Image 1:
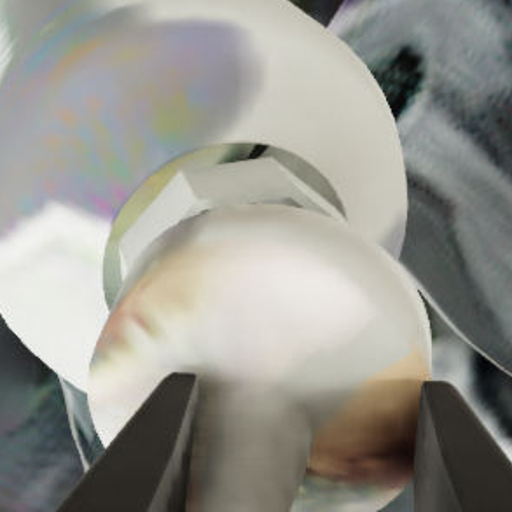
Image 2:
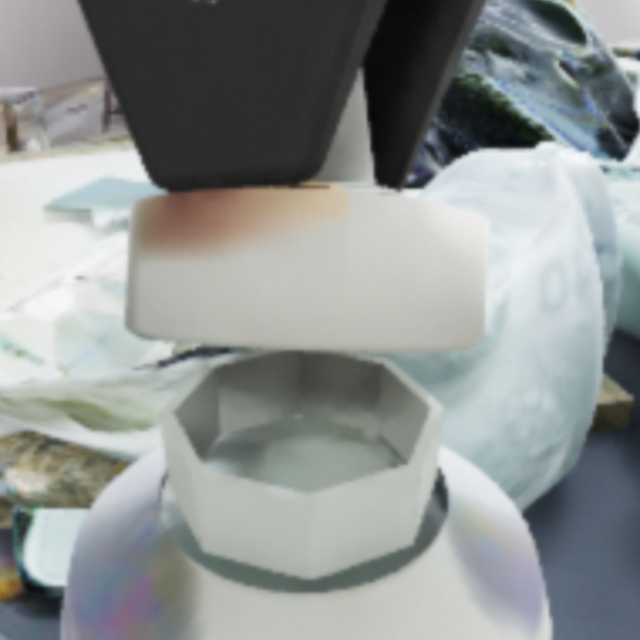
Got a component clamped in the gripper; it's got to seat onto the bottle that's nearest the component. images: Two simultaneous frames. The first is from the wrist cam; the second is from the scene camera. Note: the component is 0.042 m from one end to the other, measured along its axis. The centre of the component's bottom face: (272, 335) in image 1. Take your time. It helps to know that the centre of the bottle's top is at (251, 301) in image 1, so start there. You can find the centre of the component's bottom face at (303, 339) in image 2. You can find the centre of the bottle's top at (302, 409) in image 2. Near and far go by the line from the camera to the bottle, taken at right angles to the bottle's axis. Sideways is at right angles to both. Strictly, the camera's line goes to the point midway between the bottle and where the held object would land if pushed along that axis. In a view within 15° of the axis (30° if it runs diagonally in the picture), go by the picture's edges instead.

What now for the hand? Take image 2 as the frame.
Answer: Tilt the component's rear end 25 degrees toward the camera, pivoting on its leading end. Then slide it straight on.
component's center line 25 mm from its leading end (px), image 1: (238, 500)
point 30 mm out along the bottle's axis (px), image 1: (331, 445)
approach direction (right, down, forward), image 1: [-0.30, -0.29, 0.91]
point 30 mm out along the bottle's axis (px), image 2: (307, 136)
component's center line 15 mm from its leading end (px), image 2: (311, 195)
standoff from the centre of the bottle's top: 8.7 mm
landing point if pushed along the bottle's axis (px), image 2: (303, 410)
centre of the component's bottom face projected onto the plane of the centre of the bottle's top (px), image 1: (252, 299)
